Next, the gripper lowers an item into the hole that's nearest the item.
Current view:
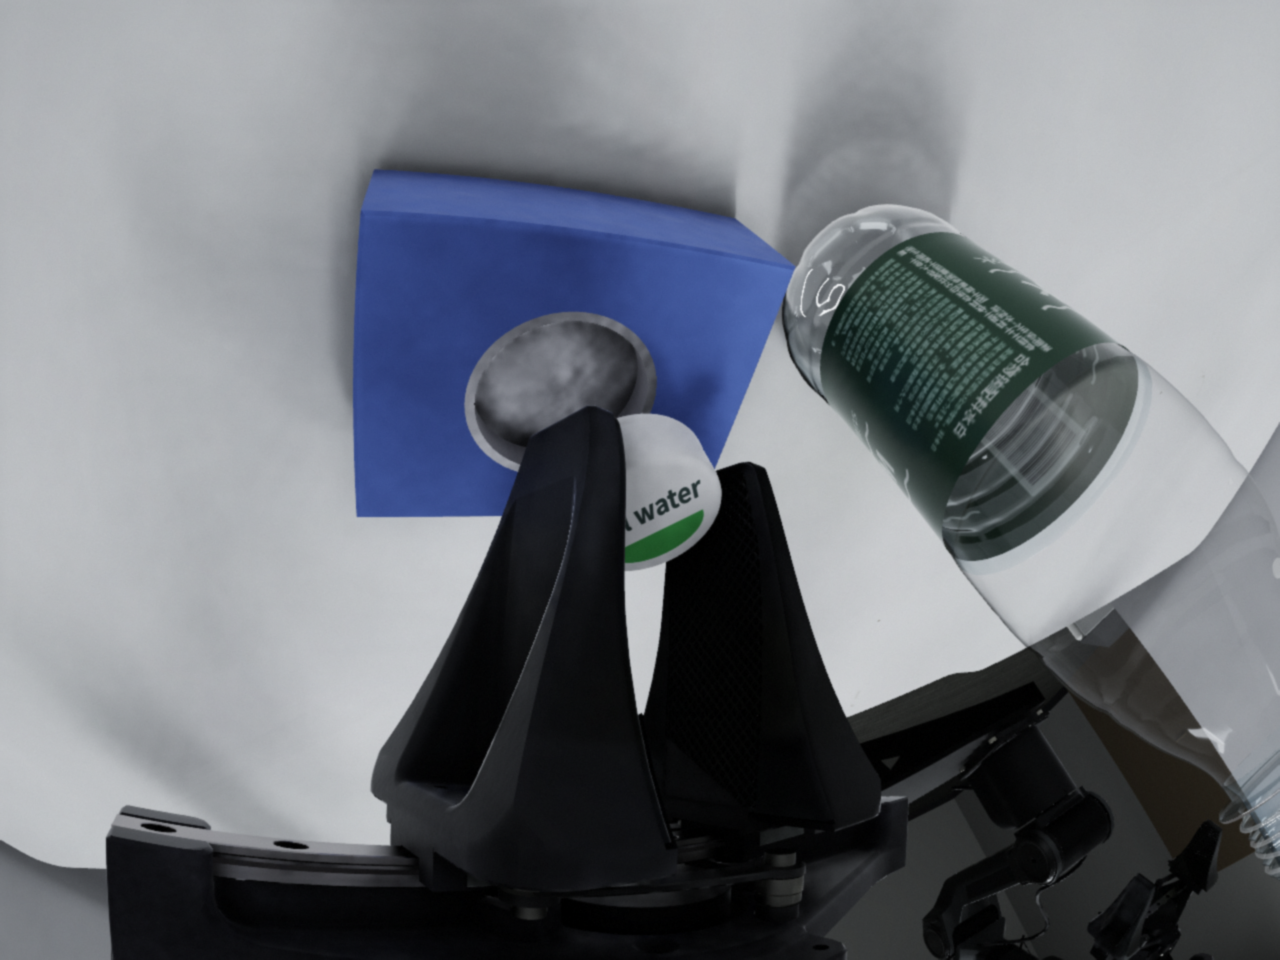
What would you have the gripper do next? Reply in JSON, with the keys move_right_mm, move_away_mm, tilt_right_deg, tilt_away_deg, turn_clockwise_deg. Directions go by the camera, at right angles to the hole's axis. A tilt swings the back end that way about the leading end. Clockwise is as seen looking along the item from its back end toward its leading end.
{"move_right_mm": -6.8, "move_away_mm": -11.7, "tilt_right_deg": 0, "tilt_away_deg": 0, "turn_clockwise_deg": 0}
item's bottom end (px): (629, 477)
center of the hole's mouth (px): (562, 400)
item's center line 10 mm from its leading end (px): (644, 511)
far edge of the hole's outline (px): (588, 461)
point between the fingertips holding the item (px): (651, 461)
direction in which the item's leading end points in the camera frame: [-0.29, -0.65, 0.70]
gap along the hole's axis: 16.7 mm
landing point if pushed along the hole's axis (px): (608, 428)
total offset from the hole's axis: 13.5 mm
